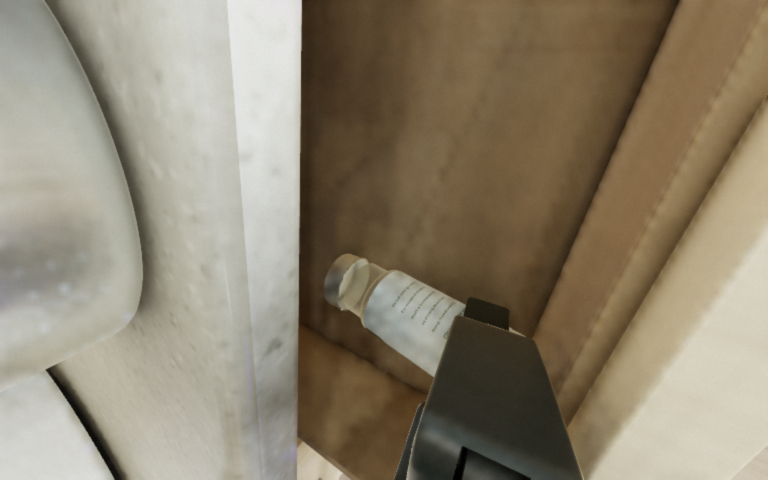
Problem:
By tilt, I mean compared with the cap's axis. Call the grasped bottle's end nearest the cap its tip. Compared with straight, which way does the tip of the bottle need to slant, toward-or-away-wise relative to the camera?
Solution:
Toward the camera

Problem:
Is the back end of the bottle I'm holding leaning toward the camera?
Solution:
Yes.

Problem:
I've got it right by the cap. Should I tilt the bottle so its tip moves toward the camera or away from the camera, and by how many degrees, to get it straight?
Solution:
Tip toward the camera, 6.6°

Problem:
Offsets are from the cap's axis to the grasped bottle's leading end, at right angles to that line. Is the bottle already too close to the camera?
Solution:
Yes

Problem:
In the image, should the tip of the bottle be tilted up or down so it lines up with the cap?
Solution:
down
